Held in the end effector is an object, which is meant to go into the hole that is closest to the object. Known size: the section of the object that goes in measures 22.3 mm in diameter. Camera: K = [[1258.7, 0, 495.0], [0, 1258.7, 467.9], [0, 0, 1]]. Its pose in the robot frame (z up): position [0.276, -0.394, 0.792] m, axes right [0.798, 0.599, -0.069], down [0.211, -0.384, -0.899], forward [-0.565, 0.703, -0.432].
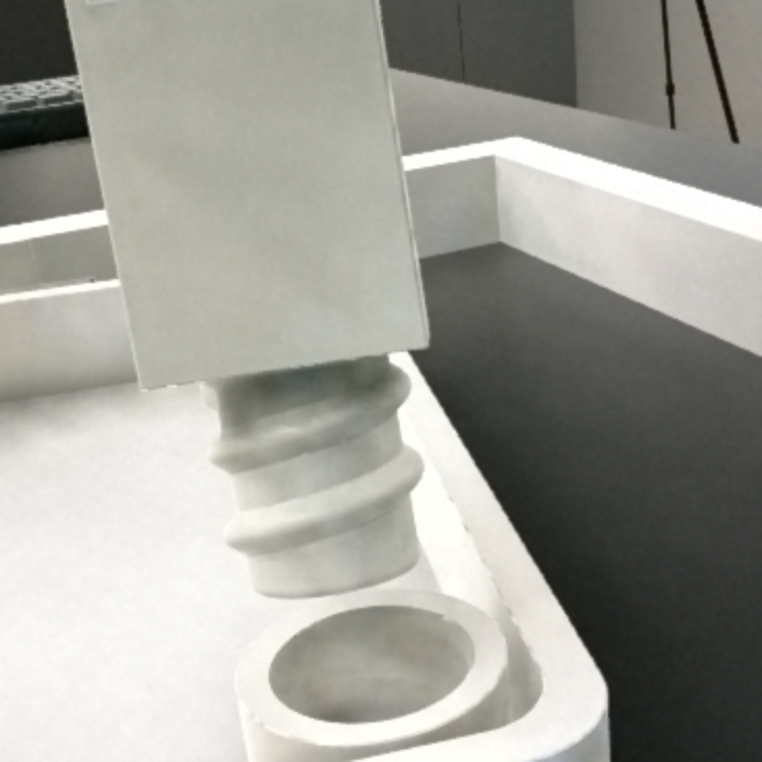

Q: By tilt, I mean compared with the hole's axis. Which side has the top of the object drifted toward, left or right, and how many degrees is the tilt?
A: Left, 2°

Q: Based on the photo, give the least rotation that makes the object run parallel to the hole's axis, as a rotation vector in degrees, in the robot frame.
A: [10, 13, 0]

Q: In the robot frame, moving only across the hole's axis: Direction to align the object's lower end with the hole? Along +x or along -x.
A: +x

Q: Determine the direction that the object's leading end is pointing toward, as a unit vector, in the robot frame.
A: [0.23, -0.17, -0.96]

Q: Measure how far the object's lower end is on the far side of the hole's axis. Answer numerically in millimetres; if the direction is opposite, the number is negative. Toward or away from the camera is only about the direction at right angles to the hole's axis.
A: 2

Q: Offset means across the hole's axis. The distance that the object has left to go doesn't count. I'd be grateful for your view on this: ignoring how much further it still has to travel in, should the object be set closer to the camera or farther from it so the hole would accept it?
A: closer

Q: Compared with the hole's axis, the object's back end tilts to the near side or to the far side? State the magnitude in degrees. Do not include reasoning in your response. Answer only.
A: Far side, 17°

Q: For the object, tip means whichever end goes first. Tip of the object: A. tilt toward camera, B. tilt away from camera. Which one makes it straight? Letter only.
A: B

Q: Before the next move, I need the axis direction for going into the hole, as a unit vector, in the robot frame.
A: [0.00, 0.00, -1.00]
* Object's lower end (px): [337, 576]
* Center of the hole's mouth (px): [371, 660]
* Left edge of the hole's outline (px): [268, 676]
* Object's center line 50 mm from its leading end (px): [262, 144]
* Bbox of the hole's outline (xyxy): [269, 606, 471, 723]
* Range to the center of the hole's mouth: 15.3 cm
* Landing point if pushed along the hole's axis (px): [348, 652]
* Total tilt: 17°
